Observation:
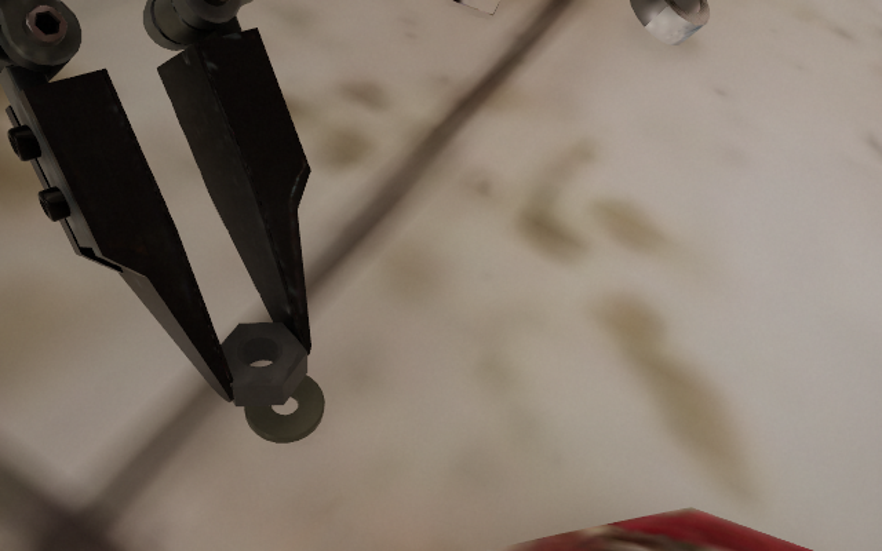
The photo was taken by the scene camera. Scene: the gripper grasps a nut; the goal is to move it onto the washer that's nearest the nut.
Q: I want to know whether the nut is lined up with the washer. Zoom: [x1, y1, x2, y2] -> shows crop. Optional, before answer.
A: [170, 270, 400, 500]
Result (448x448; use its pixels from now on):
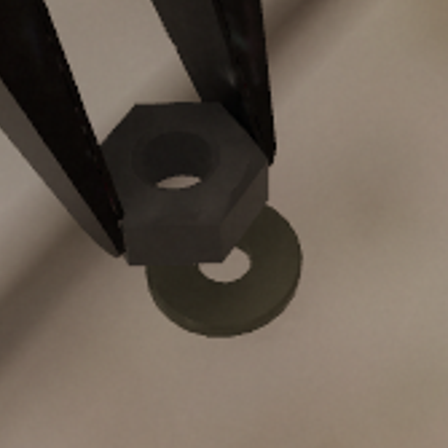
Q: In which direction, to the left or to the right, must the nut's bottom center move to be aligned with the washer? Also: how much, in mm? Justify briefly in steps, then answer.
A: Bottom at (180, 206), washer at (224, 258)
Gap along the axis ≈ 7.9 mm
Pushed straight on, it lands at (181, 246)
Its miss has a component of 43.3 px to the left
Scale that way ≈ 9.9 px/mm
Offset = 43.3 / 9.9 = 4.4 mm
Answer: right, 4.4 mm
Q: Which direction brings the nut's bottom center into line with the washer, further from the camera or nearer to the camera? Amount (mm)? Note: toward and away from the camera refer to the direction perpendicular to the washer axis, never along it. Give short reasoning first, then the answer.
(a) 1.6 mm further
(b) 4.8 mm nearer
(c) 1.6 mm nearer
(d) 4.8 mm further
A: Bottom at (180, 206), washer at (224, 258)
Gap along the axis ≈ 7.9 mm
Pushed straight on, it lands at (181, 246)
Its miss has a component of 13.7 px further from the camera
Scale that way ≈ 8.51 px/mm
Offset = 13.7 / 8.51 = 1.6 mm
Answer: c
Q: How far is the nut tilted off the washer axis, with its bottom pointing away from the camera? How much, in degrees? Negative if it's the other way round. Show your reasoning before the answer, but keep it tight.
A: Bottom at (180, 206)
10 mm back along its center line: (174, 142)
If it were straight, that would be at (179, 151)
The difference has a component of 8.9 px further from the camera
At about 8.89 px/mm, that's 8.9 / 8.89 = 1.0 mm
Its upper end leans asin(1.0 / 10) = 6° that way, so its bottom points nearer to the camera
Answer: -6
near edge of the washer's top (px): (225, 329)
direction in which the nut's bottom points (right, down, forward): [-0.12, 0.70, 0.70]
